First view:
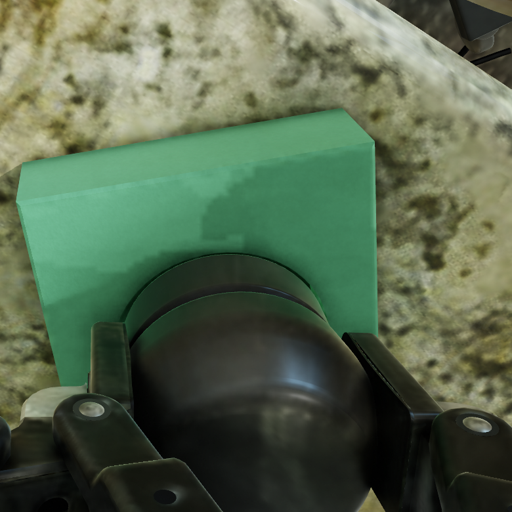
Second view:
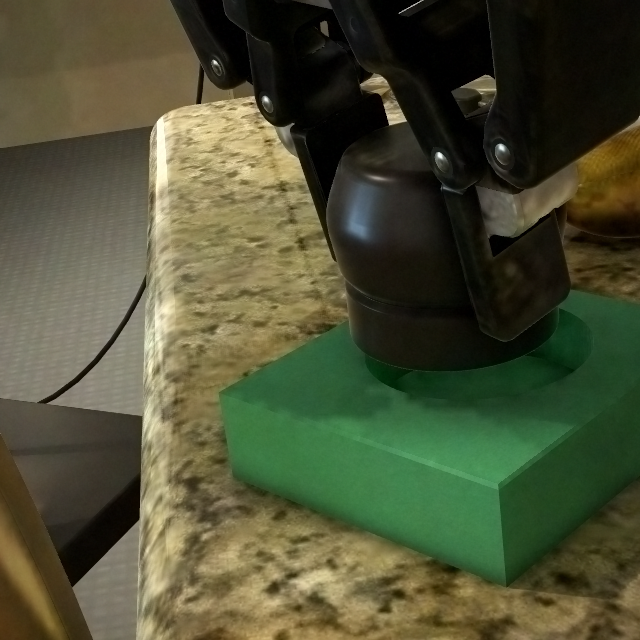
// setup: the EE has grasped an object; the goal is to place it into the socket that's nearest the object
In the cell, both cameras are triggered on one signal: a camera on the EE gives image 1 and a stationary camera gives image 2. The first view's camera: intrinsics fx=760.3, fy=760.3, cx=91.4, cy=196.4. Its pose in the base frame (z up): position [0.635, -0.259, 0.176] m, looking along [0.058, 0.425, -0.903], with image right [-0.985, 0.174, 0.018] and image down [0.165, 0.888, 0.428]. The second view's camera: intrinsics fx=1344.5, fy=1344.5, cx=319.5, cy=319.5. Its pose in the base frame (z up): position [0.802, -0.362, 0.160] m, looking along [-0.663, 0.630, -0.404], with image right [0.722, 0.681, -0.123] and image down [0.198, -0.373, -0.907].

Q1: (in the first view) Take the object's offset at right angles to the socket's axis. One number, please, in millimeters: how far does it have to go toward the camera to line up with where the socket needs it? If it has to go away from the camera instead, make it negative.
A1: -8 mm
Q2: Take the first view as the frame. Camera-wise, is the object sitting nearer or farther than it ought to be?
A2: nearer
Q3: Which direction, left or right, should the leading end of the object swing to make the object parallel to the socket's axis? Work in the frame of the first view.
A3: left
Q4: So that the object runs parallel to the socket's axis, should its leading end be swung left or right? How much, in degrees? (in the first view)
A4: 1.7° left
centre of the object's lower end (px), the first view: (222, 341)
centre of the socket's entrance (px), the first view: (221, 347)
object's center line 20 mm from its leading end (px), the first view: (236, 400)
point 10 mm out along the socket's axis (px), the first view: (228, 373)
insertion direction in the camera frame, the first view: [-0.02, -0.43, 0.90]
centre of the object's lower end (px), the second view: (453, 324)
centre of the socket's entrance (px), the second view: (477, 345)
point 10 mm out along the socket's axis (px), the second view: (474, 306)
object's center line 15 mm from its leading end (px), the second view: (449, 264)
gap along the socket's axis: 9 mm
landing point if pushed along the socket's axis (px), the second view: (457, 360)
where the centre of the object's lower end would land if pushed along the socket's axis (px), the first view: (216, 319)
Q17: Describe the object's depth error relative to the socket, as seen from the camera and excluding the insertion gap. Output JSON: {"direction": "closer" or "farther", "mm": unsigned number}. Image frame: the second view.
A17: {"direction": "closer", "mm": 7}
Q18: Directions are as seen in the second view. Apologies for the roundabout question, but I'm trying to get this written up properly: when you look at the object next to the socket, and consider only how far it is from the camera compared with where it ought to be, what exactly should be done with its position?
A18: Move it farther from the camera
